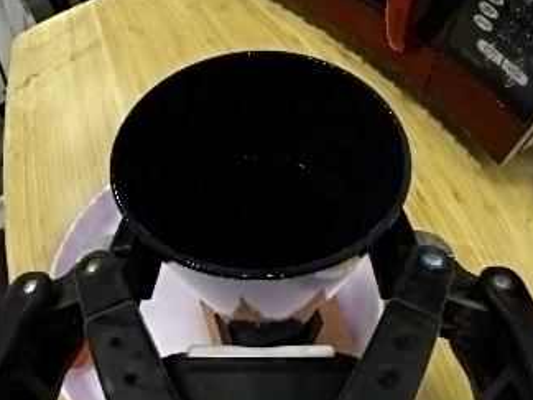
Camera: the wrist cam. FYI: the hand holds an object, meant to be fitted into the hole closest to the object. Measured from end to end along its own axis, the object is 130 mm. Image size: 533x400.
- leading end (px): [266, 296]
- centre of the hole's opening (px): [268, 319]
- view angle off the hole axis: 14°
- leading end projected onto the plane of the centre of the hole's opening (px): [267, 309]
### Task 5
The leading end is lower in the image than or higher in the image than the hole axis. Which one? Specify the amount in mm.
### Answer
7 mm higher
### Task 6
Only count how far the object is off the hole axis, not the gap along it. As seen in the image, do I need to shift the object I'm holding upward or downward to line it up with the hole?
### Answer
downward
